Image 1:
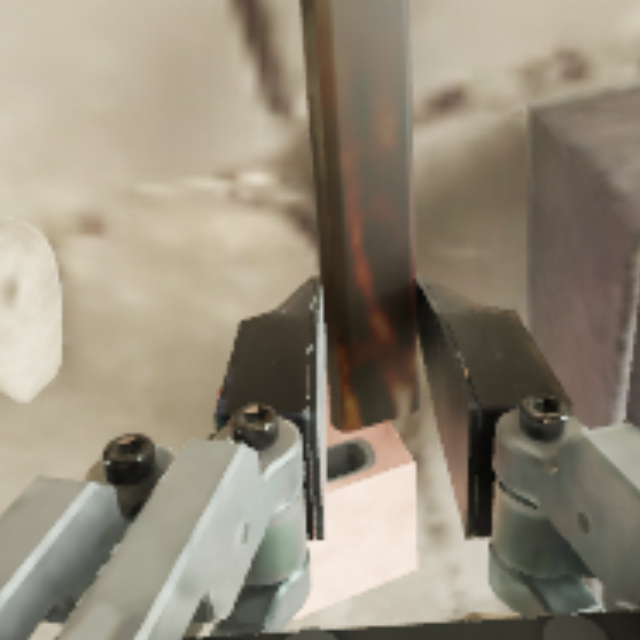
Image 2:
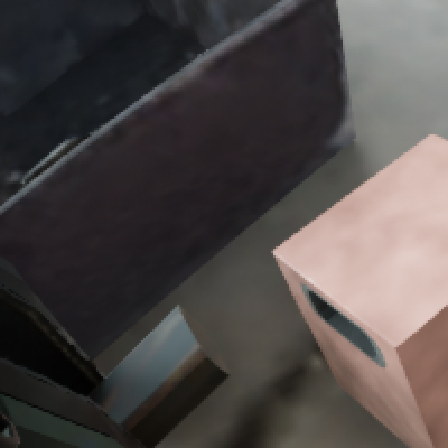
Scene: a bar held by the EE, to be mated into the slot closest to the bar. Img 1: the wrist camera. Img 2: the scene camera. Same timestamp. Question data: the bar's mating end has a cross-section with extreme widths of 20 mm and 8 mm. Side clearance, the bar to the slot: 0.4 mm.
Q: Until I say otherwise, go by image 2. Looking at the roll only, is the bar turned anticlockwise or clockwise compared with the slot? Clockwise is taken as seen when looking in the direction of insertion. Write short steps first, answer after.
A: Across its leading end, its midline runs from (189, 326) to (217, 350)
Matched to the slot, that would run from (190, 328) to (216, 348)
So it's rolled about 6° anticlockwise
=> anticlockwise

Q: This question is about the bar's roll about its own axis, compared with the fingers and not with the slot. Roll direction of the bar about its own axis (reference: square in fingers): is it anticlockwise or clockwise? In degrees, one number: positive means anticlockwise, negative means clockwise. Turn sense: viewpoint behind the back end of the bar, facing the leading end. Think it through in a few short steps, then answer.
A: Across its leading end, its midline runs from (189, 326) to (217, 350)
Square in the fingers, that would run from (193, 332) to (213, 344)
So it's rolled about 25° anticlockwise
=> 25

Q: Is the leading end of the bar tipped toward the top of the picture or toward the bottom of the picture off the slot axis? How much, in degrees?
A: 6° up

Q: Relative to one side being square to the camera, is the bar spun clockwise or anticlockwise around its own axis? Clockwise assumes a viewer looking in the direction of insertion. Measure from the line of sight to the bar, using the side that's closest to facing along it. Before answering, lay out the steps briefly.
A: Across its leading end, its midline runs from (189, 326) to (217, 350)
Square to the camera, that would run from (188, 322) to (218, 354)
So it's rolled about 35° clockwise
=> clockwise

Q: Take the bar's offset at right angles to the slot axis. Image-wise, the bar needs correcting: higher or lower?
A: Lower

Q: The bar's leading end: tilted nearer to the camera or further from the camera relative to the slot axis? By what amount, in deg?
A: 14° nearer

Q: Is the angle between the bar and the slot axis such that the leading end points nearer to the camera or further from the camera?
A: nearer
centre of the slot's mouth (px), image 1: (324, 466)
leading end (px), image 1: (374, 414)
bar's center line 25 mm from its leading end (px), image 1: (369, 305)
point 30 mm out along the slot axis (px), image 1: (312, 373)
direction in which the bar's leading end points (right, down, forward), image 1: [0.06, 0.95, 0.32]
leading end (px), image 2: (203, 338)
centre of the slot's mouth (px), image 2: (341, 324)
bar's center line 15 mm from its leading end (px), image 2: (146, 393)
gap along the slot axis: 21.8 mm
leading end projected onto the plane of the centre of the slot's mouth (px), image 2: (296, 268)
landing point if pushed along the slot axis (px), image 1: (378, 480)

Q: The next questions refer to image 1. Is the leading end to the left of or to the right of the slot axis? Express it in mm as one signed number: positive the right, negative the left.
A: 12.4

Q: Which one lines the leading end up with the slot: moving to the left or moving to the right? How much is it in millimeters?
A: 12.4 mm left
